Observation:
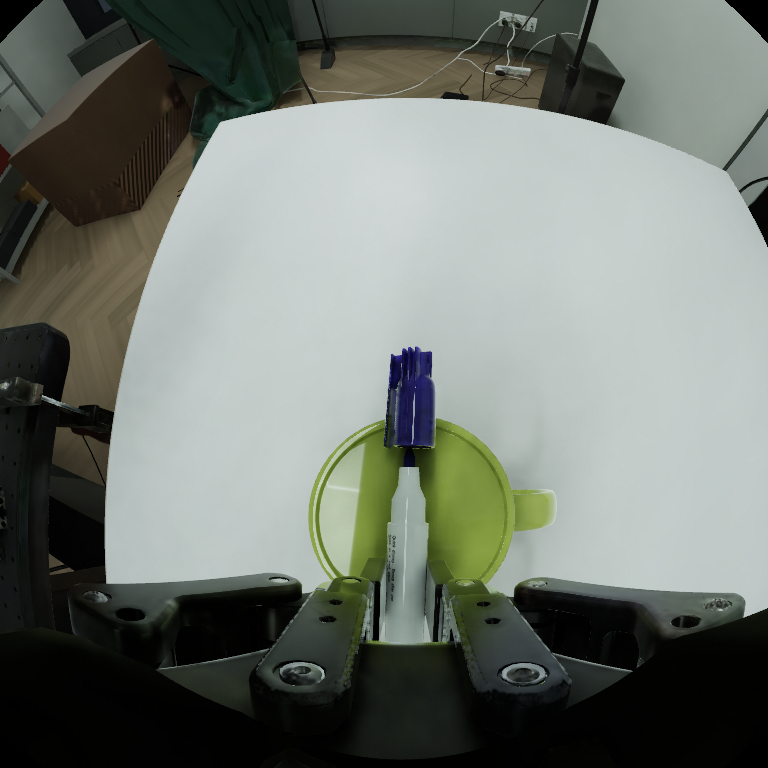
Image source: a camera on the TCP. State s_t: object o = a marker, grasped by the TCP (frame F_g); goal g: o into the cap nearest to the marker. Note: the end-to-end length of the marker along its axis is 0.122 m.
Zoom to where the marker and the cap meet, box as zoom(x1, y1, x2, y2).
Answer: zoom(370, 420, 470, 520)
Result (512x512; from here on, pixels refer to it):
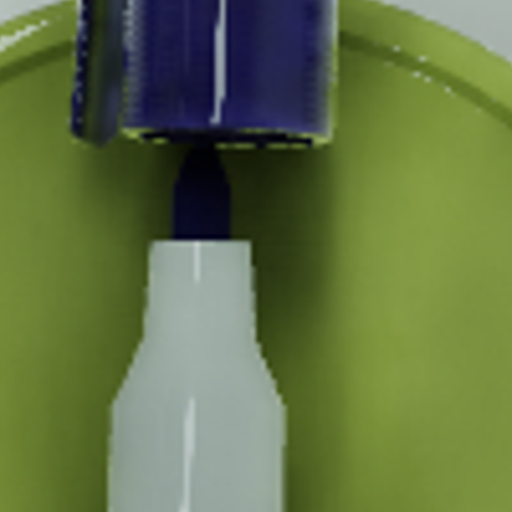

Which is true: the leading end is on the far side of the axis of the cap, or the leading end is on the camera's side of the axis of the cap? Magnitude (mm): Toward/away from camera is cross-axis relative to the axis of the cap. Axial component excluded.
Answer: Unclear from this view: probably between 14 mm to the camera's side and 5 mm to the far side. I'd look again from closer, or from another side.

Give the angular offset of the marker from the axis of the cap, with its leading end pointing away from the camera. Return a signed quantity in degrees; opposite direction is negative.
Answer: 1

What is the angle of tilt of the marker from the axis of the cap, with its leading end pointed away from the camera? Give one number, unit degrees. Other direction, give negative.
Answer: 1

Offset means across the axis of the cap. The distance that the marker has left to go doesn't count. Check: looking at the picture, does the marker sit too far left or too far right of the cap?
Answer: Too far left

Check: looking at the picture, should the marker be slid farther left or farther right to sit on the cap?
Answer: Farther right
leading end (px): (202, 141)
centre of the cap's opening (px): (227, 137)
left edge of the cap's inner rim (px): (137, 134)
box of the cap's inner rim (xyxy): [138, 128, 316, 145]
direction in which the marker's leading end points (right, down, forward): [0.03, -0.96, 0.28]
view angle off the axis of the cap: 85°

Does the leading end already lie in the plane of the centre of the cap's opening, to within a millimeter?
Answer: yes
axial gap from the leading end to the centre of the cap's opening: 0 mm
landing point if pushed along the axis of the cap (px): (202, 136)
